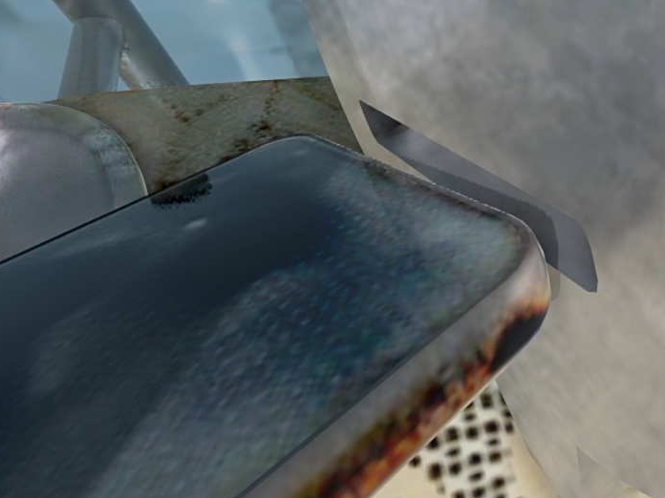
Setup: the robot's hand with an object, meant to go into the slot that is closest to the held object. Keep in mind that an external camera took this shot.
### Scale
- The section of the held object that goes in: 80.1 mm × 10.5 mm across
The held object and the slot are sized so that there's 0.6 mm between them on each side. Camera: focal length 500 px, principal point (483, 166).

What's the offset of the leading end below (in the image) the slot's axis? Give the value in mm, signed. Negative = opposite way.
-0.3
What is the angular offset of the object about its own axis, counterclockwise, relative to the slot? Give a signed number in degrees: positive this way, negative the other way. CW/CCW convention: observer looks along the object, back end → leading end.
-1
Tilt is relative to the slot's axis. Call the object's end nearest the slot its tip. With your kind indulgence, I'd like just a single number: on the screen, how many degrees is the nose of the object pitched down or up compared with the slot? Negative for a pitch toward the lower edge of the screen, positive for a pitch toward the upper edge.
+2°
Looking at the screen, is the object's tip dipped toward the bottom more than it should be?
No
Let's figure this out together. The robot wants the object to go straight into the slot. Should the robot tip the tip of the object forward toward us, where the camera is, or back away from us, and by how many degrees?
Forward toward us, 10 degrees.
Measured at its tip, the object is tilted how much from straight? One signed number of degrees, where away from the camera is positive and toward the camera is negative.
+10°
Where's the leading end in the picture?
(400, 184)
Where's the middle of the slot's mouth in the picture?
(438, 166)
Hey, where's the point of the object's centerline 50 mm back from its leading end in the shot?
(70, 378)
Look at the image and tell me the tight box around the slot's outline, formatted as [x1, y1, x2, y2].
[362, 102, 597, 281]
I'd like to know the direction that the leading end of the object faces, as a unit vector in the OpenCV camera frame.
[0.72, -0.46, 0.52]
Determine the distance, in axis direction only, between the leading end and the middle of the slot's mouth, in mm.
7.8 mm
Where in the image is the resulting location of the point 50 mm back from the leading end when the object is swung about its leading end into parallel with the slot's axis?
(83, 351)
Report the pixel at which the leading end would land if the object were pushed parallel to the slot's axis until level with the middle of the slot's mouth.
(438, 164)
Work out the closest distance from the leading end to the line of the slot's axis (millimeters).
0.4 mm
